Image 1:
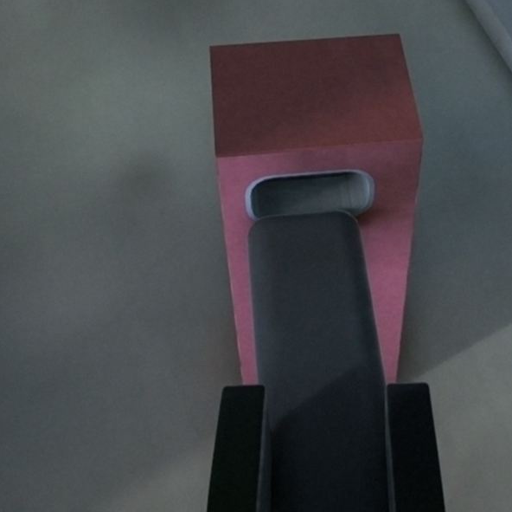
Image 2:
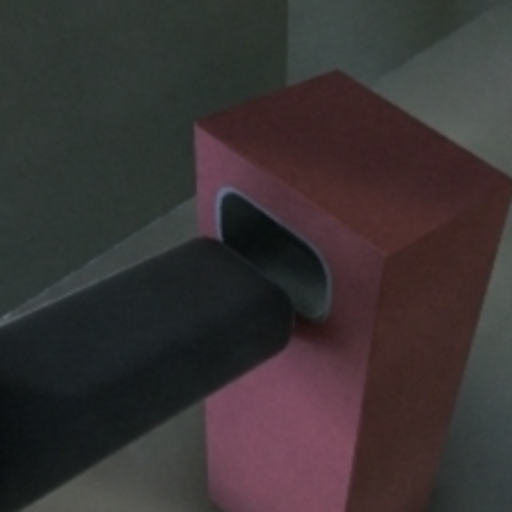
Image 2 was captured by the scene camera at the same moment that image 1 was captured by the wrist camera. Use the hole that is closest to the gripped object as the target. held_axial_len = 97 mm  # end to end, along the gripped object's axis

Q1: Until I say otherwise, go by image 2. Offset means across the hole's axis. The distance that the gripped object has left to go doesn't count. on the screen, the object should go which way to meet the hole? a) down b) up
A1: b

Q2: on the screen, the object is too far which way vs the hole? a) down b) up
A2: a

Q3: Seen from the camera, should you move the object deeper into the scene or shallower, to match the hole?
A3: Shallower
